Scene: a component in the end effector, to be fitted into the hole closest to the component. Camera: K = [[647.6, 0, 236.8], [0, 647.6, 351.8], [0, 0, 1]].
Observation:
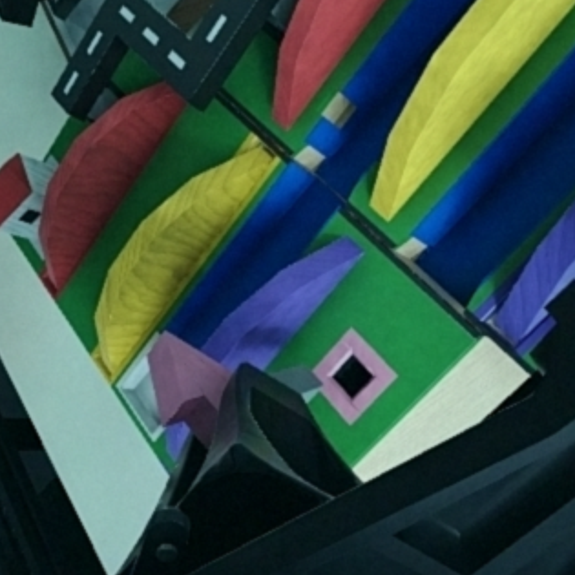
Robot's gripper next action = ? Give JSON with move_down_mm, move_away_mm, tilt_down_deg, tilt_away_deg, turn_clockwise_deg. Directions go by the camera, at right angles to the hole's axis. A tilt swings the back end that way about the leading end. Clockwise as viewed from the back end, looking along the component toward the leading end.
{"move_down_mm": -3.9, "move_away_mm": -8.3, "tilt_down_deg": -11, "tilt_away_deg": 6, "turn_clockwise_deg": -2}
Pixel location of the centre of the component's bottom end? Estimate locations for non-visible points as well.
(308, 383)
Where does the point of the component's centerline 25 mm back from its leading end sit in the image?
(274, 395)
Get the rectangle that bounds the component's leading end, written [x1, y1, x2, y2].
[292, 365, 325, 400]
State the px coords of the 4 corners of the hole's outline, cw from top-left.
(351, 350), (374, 375), (350, 401), (327, 376)
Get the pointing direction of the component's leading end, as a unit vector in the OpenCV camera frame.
[0.51, -0.11, 0.86]
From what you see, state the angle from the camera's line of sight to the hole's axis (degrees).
25
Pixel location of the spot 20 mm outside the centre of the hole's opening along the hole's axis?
(323, 372)
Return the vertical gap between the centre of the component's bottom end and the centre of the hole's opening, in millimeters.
13.9
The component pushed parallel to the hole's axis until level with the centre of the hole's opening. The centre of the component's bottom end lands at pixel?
(328, 384)
